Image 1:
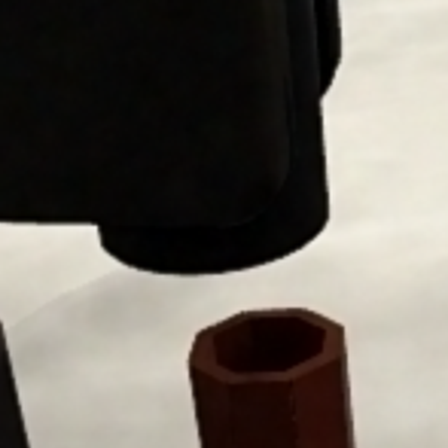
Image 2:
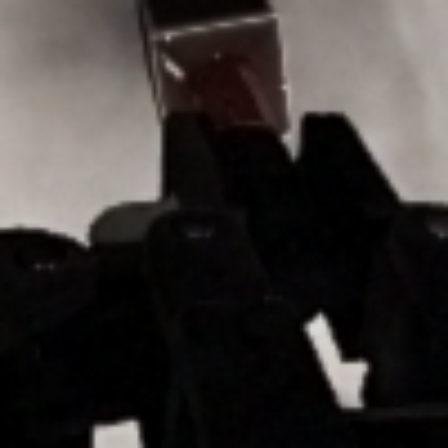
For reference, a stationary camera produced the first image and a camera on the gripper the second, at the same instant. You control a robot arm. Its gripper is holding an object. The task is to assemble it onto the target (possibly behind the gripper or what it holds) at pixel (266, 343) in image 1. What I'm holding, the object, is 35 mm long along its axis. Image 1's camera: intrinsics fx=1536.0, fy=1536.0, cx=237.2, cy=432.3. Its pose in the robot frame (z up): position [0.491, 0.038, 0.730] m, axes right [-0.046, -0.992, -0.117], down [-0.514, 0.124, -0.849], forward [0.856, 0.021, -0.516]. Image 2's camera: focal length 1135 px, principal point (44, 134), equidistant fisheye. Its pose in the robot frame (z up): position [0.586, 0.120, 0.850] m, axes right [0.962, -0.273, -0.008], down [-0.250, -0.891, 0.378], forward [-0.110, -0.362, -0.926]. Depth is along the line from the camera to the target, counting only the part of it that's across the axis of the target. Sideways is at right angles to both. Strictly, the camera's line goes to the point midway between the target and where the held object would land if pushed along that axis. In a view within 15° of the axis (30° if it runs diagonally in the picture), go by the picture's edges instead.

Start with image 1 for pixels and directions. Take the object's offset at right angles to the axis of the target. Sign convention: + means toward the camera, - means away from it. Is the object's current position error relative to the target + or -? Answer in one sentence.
The error is +.
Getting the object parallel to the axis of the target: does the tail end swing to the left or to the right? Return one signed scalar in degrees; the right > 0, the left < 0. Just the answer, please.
-1
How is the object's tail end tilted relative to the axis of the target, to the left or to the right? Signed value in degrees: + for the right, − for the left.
1
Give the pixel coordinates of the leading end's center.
(214, 225)
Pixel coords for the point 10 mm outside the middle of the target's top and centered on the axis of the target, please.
(252, 226)
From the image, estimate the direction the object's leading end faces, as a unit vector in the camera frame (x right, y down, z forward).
[0.10, 0.85, 0.52]
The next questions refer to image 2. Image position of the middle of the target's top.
(251, 154)
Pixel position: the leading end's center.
(242, 172)
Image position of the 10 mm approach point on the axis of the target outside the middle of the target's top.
(260, 178)
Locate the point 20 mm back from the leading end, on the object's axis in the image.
(262, 230)
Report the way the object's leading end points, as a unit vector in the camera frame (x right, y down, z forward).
[0.01, -0.39, 0.92]
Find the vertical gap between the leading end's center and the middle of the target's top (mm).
11.6 mm
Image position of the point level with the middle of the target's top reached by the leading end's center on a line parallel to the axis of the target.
(231, 144)
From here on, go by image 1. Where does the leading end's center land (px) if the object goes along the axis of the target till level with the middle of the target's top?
(233, 365)
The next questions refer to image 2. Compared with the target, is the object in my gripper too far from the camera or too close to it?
It's too close to the camera.
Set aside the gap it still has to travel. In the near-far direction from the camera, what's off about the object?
It's too near the camera.
